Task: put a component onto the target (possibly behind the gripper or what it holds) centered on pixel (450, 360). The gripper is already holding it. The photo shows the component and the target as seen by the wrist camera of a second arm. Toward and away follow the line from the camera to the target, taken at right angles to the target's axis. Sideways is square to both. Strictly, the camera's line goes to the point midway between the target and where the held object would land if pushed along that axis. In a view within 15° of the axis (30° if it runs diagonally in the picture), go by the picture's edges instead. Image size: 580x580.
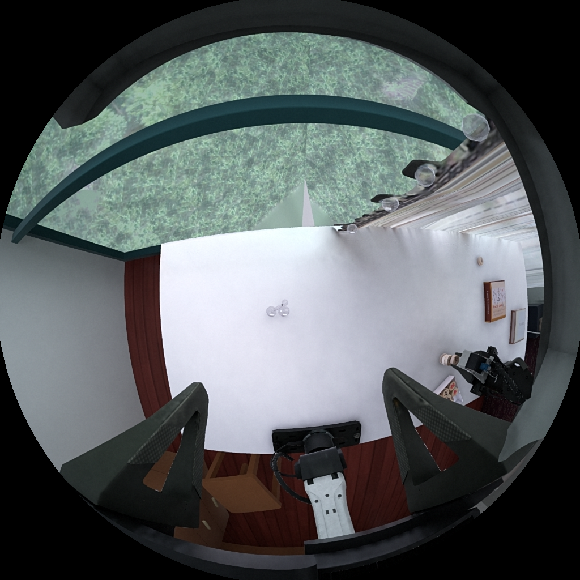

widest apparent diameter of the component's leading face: 11 px
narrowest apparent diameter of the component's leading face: 6 px
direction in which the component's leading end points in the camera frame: [-0.04, 0.03, 1.00]
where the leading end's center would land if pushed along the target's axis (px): (450, 358)
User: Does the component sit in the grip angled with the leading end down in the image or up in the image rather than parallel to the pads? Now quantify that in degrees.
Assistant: Hard to tell from this view: probably between 30° up and 25° down. A closer look or another angle would help.
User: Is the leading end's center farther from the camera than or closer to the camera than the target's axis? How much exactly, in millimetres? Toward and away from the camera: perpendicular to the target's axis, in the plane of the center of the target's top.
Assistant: Unclear from this view: probably between 7.0 mm closer and 11.0 mm farther. I'd look again from closer, or from another side.
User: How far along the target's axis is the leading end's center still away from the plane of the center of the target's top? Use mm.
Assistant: Hard to tell from this far: roughly 0 to 49 mm. A closer look would help.
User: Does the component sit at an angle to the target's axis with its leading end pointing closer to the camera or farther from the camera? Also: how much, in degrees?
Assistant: Can't tell exactly from this view: somewhere between 13° closer and 19° farther. I'd look again from closer, or from another side.
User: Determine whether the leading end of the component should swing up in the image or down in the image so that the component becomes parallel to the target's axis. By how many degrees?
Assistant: Can't tell exactly from this view: somewhere between 13° up and 19° down. A closer look or another angle would help.
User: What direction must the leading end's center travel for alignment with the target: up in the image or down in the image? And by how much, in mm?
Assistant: Unclear from this view: probably between 1.0 mm up and 9.0 mm down. I'd look again from closer, or from another side.
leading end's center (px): (453, 359)
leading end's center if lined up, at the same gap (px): (453, 361)
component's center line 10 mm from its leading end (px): (456, 360)
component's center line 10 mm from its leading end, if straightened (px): (456, 360)
